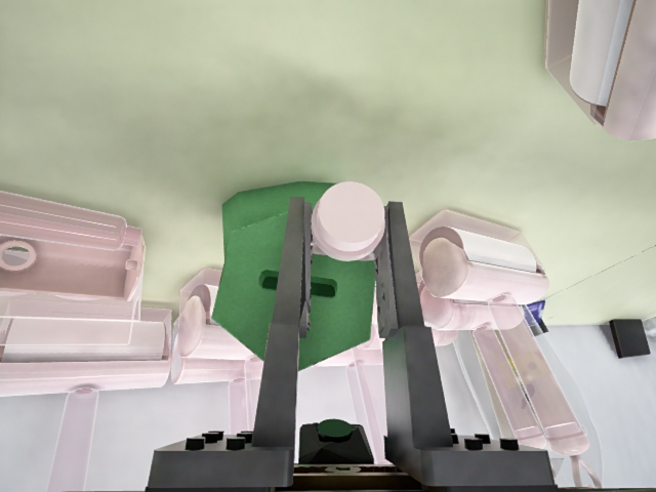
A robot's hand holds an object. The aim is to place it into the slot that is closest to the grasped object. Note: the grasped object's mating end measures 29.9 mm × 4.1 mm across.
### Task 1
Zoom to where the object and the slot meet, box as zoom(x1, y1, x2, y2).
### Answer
zoom(210, 80, 480, 350)
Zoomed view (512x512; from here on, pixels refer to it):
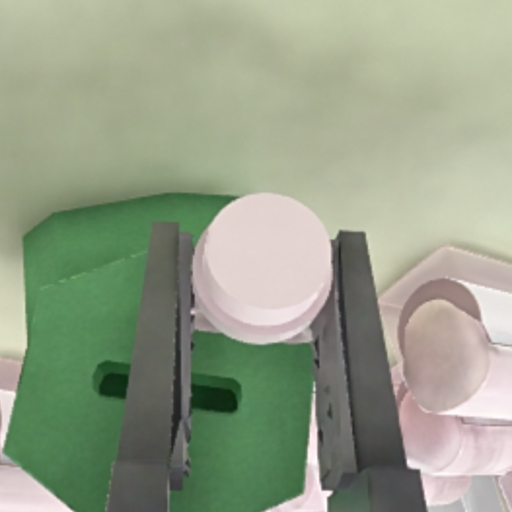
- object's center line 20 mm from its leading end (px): (253, 295)
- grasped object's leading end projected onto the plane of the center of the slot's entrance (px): (235, 351)
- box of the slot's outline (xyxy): [92, 361, 242, 412]
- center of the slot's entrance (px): (167, 386)
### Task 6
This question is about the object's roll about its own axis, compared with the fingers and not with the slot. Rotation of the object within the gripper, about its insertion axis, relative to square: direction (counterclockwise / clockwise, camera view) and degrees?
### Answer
clockwise, 7°
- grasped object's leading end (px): (242, 330)
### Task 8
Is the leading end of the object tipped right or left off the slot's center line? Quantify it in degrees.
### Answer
0°
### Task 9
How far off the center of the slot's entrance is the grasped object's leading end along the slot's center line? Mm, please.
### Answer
Hard to tell when looking along the axis: roughly 7 to 22 mm. A side view would help.
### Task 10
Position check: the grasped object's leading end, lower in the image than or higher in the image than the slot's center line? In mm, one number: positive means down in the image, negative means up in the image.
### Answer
-8.5
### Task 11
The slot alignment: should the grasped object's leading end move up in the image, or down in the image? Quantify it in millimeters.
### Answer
8.5 mm down
